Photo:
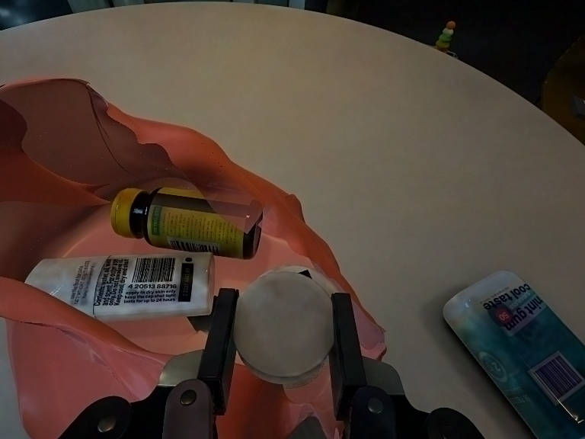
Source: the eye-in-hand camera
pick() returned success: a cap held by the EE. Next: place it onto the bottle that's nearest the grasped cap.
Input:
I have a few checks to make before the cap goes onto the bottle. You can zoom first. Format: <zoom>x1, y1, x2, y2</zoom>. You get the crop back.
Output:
<zoom>170, 179, 430, 439</zoom>
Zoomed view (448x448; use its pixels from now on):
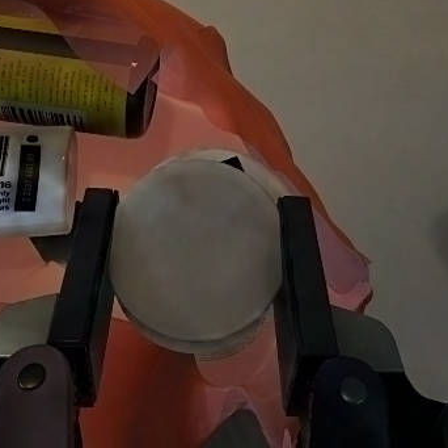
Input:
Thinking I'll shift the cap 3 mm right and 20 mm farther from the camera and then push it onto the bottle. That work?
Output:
Yes. It's already straight, so go ahead.
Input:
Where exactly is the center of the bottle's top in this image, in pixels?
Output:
[217, 201]
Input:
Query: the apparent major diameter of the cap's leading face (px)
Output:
172
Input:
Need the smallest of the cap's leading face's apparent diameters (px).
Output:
168
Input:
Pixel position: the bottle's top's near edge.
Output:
[210, 258]
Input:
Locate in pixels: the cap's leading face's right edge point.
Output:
[280, 271]
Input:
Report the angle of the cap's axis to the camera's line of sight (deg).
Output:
17.2
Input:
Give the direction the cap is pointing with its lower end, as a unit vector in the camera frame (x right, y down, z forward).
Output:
[-0.04, 0.59, 0.81]
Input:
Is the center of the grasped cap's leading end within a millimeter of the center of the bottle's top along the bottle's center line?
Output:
No
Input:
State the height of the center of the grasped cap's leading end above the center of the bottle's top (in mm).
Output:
12
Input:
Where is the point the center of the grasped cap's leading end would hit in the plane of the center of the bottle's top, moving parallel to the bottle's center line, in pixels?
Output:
[194, 273]
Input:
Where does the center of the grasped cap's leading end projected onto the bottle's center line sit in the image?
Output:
[220, 182]
